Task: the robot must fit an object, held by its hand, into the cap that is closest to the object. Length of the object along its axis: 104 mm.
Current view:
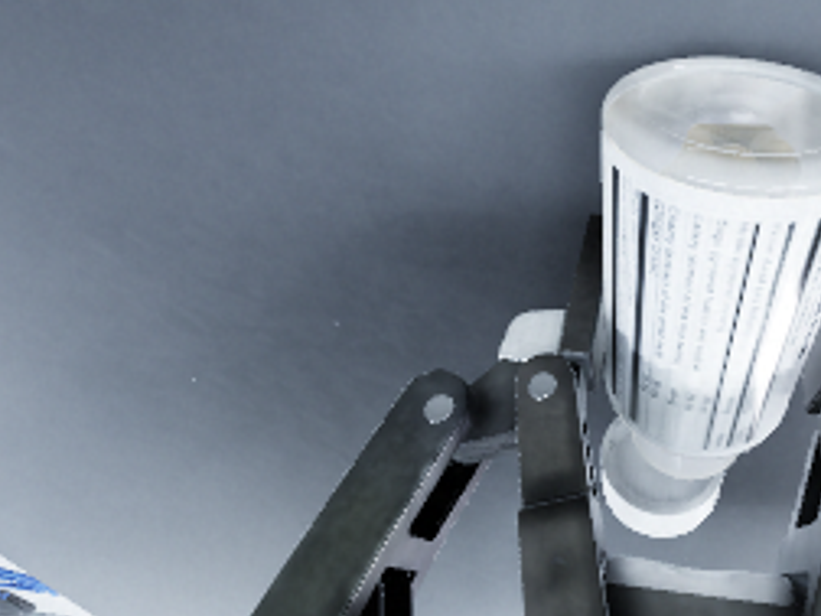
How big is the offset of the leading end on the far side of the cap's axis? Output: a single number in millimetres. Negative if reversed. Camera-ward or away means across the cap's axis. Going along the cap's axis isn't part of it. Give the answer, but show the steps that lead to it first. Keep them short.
Leading end at (686, 423), cap at (663, 452)
Gap along the axis ≈ 14.0 mm
Pushed straight in, it lands at (682, 449)
Its miss has a component of 6.5 px to the far side
Scale that way ≈ 2.81 px/mm
Offset = 6.5 / 2.81 = 2.3 mm
=> 2.3
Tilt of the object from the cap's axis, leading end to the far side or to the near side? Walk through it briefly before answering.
Leading end at (686, 423)
50 mm back along its center line: (706, 312)
If it were straight, that would be at (706, 303)
The difference has a component of 9.0 px to the near side
At about 2.71 px/mm, that's 9.0 / 2.71 = 3.3 mm
Its tail end leans asin(3.3 / 50) = 4° that way, so its leading end points to the far side
=> far side
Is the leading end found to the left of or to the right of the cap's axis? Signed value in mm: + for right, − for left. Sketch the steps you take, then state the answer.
Leading end at (686, 423), cap at (663, 452)
Gap along the axis ≈ 14.0 mm
Pushed straight in, it lands at (682, 449)
Its miss has a component of 18.9 px right
Scale that way ≈ 3.1 px/mm
Offset = 18.9 / 3.1 = 6.1 mm
=> 6.1
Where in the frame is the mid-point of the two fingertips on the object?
(712, 238)
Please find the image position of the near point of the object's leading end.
(679, 478)
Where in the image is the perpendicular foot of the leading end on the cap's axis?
(666, 426)
